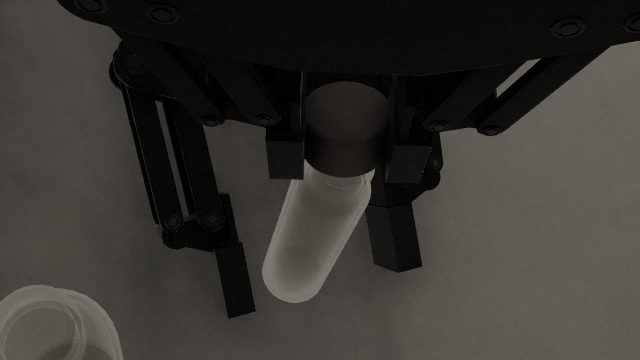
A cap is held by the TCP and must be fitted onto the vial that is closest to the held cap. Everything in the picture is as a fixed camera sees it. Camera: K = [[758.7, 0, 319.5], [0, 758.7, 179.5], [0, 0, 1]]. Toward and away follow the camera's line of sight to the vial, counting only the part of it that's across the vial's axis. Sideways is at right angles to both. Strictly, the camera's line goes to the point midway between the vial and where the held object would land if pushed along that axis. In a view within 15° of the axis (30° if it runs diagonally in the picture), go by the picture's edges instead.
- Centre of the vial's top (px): [344, 159]
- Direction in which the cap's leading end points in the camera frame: [-0.02, 0.66, 0.75]
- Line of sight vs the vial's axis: 31°
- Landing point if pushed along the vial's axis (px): [340, 154]
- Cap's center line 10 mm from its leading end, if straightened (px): [353, 125]

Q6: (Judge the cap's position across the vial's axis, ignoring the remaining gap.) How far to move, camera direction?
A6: 0.9 mm toward the camera.

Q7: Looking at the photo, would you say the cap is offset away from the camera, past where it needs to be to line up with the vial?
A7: Yes

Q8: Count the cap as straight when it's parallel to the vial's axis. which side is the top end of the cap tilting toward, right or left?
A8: left

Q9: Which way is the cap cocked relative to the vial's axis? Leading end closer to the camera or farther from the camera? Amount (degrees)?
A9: Closer, 9°
